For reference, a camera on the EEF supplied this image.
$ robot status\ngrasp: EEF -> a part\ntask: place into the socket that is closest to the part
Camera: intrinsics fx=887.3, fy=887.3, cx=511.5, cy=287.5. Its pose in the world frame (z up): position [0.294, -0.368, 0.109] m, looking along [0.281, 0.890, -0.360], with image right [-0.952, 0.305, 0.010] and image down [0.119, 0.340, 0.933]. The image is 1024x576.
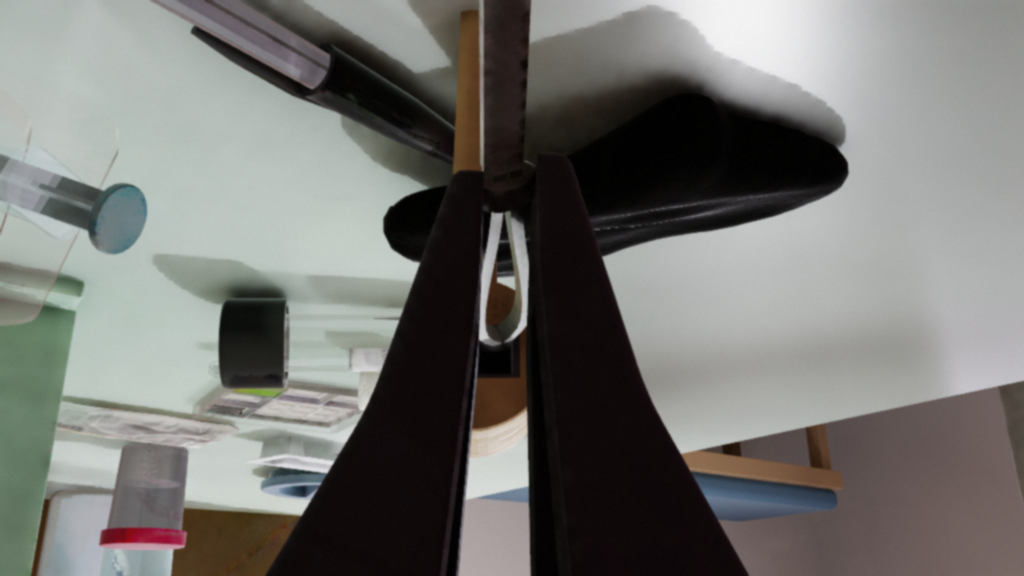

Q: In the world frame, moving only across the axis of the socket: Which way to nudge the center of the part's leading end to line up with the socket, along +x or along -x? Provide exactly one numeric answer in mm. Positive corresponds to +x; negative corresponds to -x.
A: 4.2
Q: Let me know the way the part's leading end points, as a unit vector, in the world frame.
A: [0.33, 0.94, 0.13]
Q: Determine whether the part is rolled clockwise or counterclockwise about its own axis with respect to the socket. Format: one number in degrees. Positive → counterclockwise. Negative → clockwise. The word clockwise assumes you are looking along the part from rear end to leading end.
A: 18.4
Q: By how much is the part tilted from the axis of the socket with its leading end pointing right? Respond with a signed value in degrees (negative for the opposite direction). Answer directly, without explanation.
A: -0.5
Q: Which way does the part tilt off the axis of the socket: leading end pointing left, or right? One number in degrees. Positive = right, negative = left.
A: -0.5
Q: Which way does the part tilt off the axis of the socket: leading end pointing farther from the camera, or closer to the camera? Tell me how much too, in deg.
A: Closer, 7.2 degrees
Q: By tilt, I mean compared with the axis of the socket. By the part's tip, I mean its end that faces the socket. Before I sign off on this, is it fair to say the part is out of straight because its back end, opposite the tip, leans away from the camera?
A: Yes
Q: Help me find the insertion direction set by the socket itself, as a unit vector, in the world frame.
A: [0.32, 0.95, 0.00]
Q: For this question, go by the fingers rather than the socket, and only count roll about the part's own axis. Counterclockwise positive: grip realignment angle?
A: -20.3°
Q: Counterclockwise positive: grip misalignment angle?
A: +20.3°
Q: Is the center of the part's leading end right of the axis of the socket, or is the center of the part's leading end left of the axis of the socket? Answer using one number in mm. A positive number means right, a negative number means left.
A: 4.4
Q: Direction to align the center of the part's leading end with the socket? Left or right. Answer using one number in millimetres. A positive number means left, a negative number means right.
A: 4.4
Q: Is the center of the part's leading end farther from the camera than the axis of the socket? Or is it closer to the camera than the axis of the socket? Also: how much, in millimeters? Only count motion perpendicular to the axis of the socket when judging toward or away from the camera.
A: Farther, 0.1 mm
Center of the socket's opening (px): (471, 351)
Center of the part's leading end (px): (499, 335)
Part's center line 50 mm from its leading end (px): (504, 127)
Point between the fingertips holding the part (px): (509, 188)
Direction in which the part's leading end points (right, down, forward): [-0.02, 0.48, 0.88]
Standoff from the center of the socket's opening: 7.5 mm
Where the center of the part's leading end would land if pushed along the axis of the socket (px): (499, 349)
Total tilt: 7.3 degrees
